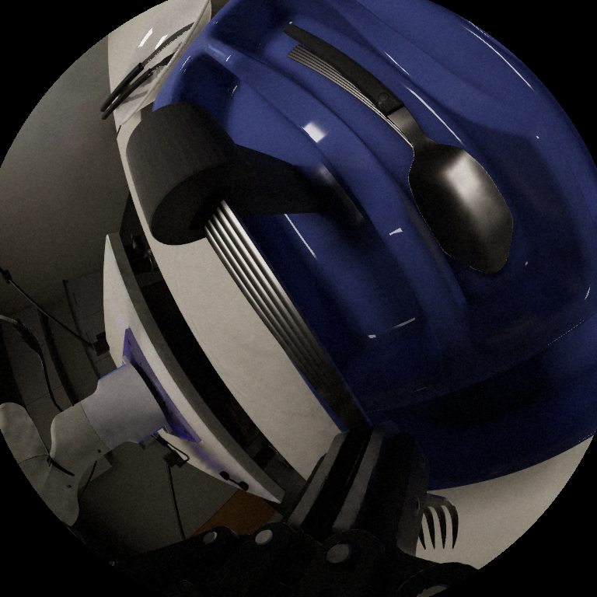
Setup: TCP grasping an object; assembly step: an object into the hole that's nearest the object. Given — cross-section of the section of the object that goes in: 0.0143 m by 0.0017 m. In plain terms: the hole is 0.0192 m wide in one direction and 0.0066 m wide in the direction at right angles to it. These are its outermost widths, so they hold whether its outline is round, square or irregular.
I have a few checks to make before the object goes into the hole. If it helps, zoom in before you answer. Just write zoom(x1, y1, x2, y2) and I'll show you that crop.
zoom(100, 120, 330, 350)
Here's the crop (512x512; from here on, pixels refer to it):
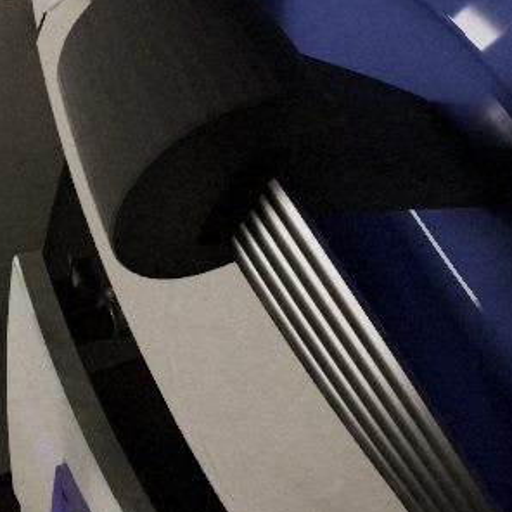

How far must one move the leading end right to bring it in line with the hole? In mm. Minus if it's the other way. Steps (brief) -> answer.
Leading end at (247, 208), hole at (237, 199)
Gap along the axis ≈ 1.7 mm
Pushed straight in, it lands at (242, 199)
Its miss has a component of 4.5 px right
Scale that way ≈ 7.6 px/mm
Offset = 4.5 / 7.6 = 0.6 mm
So: -0.6

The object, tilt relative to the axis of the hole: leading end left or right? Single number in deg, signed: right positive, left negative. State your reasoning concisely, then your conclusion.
Leading end at (247, 208)
30 mm back along its center line: (373, 396)
If it were straight, that would be at (362, 404)
The difference has a component of 13.6 px right
At about 8.38 px/mm, that's 13.6 / 8.38 = 1.6 mm
Its rear end leans asin(1.6 / 30) = 3° that way, so its leading end points left
So: -3

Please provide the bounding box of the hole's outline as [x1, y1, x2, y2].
[196, 147, 290, 245]

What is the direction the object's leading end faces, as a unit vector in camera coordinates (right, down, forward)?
[-0.57, -0.82, -0.01]

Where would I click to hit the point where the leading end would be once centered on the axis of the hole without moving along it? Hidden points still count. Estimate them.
(242, 208)

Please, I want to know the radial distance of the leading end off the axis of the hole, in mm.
0.9 mm

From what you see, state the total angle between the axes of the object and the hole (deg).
3°
